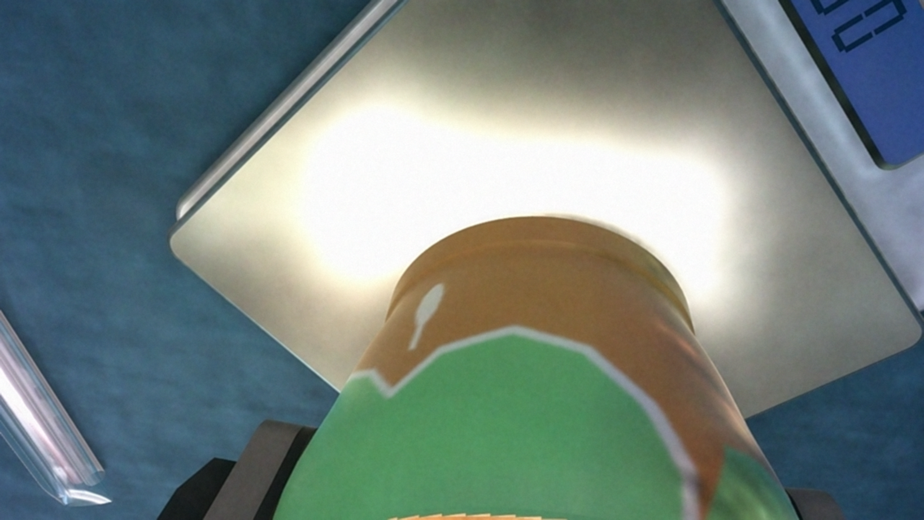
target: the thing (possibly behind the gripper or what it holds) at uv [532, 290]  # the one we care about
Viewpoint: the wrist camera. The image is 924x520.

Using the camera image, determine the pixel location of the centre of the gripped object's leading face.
(534, 332)
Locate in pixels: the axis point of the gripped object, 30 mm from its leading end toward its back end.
(530, 508)
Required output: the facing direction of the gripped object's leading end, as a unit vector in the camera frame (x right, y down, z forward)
[0.11, -0.64, 0.76]
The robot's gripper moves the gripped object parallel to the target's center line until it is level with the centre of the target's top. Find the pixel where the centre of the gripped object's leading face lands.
(535, 296)
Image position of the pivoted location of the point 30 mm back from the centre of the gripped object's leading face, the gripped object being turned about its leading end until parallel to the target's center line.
(532, 488)
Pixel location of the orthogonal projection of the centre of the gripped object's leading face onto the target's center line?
(531, 327)
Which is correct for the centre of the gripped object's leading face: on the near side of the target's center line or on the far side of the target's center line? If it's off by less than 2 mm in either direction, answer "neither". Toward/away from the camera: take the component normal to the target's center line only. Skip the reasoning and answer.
neither
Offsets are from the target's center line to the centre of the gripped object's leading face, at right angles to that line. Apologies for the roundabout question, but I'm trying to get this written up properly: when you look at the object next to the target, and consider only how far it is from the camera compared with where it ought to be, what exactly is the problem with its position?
It's too far from the camera
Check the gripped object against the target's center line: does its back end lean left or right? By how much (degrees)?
0°
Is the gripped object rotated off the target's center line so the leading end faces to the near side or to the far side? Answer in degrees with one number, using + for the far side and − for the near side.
-8
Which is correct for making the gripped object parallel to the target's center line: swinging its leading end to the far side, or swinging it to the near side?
far side
